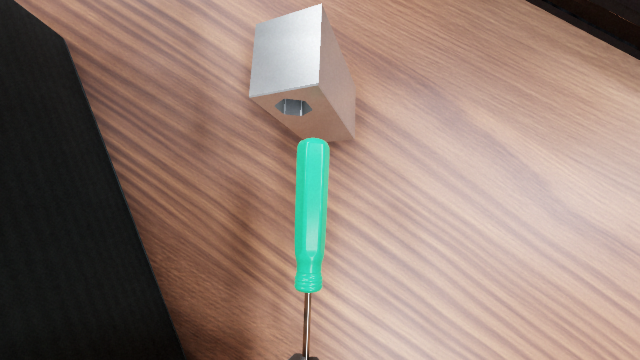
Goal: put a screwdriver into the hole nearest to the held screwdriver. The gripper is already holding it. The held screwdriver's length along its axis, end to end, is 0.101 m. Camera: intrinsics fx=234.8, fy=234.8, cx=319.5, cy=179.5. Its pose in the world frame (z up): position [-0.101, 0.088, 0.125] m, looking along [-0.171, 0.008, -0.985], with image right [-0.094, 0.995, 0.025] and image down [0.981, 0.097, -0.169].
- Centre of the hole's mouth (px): (293,107)
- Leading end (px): (313,139)
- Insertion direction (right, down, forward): [0.04, -0.98, 0.17]
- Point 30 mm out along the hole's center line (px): (288,186)
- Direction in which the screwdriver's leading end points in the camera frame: [0.03, -0.99, 0.13]
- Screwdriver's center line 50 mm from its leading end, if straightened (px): (307,286)
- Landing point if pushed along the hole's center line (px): (315,106)
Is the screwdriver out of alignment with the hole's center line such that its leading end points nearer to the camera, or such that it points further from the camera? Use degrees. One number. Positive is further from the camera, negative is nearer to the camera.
-3
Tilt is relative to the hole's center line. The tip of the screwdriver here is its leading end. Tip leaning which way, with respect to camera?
Toward the camera.
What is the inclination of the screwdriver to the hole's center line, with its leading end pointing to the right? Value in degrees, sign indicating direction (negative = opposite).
0
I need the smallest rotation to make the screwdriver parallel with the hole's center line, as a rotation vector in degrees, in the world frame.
[0, -3, 0]
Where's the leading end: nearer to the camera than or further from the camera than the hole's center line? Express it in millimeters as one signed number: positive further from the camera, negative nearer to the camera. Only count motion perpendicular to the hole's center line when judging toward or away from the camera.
-2.7
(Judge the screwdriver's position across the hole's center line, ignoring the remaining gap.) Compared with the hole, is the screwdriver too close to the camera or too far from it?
Too close
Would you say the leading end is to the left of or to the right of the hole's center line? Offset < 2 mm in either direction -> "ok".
Right
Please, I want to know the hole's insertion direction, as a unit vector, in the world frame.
[-1.00, -0.06, 0.00]
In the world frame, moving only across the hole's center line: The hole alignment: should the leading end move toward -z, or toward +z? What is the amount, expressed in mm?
-z, 2.2 mm
